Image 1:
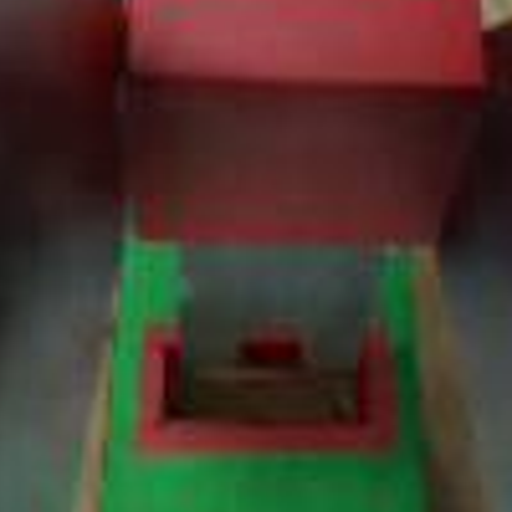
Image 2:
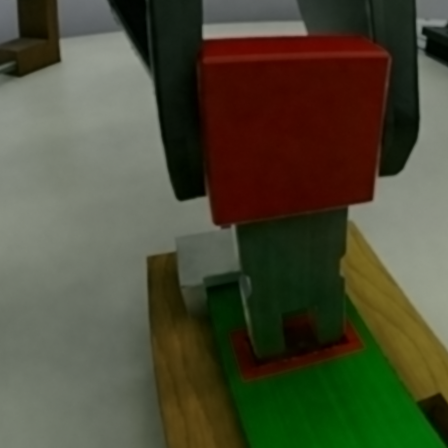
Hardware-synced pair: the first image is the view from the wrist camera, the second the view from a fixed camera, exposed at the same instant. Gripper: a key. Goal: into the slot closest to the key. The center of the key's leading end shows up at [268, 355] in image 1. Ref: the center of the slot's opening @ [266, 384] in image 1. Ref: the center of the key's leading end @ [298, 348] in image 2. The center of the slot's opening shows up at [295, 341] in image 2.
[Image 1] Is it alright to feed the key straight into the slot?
Not yet. Move the key 0.0024 m towards the camera. Then slide it straight in.
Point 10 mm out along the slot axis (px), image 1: [272, 341]
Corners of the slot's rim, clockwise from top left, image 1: [170, 348], [360, 348], [363, 420], [166, 421]
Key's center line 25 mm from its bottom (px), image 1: [283, 227]
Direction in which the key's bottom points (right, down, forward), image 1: [-0.10, 0.64, 0.76]
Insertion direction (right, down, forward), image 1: [-0.11, 0.63, 0.77]
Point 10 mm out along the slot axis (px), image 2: [291, 303]
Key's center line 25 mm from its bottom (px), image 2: [290, 236]
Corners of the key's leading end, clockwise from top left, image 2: [257, 350], [332, 332], [339, 345], [262, 364]
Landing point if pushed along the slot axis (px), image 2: [298, 350]
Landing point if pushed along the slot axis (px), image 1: [268, 358]

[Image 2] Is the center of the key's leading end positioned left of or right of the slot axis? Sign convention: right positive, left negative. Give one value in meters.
0.0003
